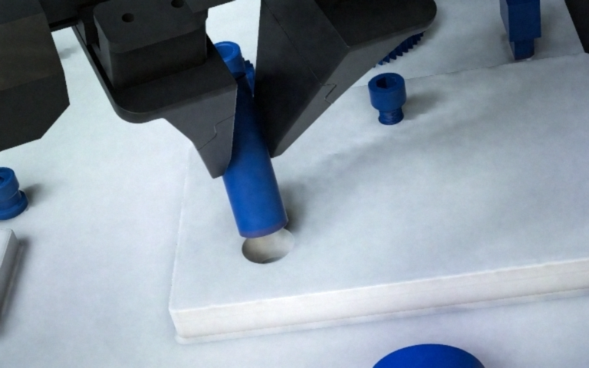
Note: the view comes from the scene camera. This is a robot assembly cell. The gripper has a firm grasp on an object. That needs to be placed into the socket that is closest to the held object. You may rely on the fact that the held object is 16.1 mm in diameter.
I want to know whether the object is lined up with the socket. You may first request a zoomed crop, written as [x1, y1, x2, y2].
[170, 80, 370, 280]
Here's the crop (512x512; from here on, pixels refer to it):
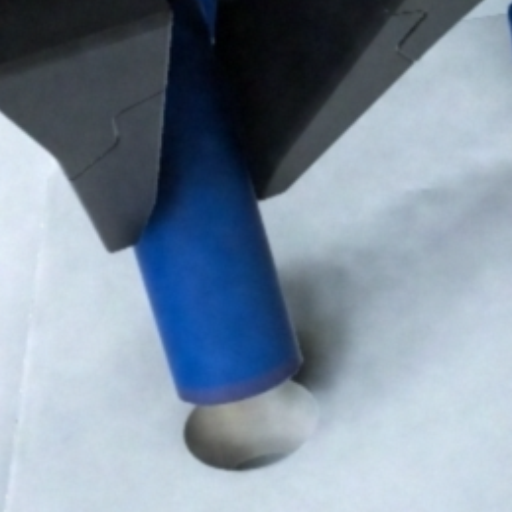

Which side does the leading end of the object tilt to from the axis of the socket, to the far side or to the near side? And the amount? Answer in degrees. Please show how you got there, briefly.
If it were straight, the object would be seen about 49° from end-on
It's seen about 72° from end-on
Its tail end leans 72 - 49 = 23° to the far side, so its leading end points to the near side
Final answer: 23° to the near side

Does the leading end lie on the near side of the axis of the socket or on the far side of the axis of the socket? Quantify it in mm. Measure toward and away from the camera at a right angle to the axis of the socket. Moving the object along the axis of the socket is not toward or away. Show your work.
Leading end at (240, 380), socket at (250, 421)
Gap along the axis ≈ 7.2 mm
Pushed straight in, it lands at (252, 422)
Its miss has a component of 0.8 px to the near side
Scale that way ≈ 5.33 px/mm
Offset = 0.8 / 5.33 = 0.2 mm
Final answer: 0.2 mm to the near side

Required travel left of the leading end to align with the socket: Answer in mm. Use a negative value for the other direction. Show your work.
Leading end at (240, 380), socket at (250, 421)
Gap along the axis ≈ 7.2 mm
Pushed straight in, it lands at (252, 422)
Its miss has a component of 1.8 px right
Scale that way ≈ 8.02 px/mm
Offset = 1.8 / 8.02 = 0.2 mm
Final answer: +0.2

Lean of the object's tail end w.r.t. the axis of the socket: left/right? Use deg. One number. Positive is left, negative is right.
+1
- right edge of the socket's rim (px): (315, 403)
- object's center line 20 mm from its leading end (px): (196, 230)
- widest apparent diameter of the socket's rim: 135 px
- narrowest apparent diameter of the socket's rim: 89 px
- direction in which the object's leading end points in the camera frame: [0.26, 0.92, 0.28]
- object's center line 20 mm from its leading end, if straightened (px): (207, 257)
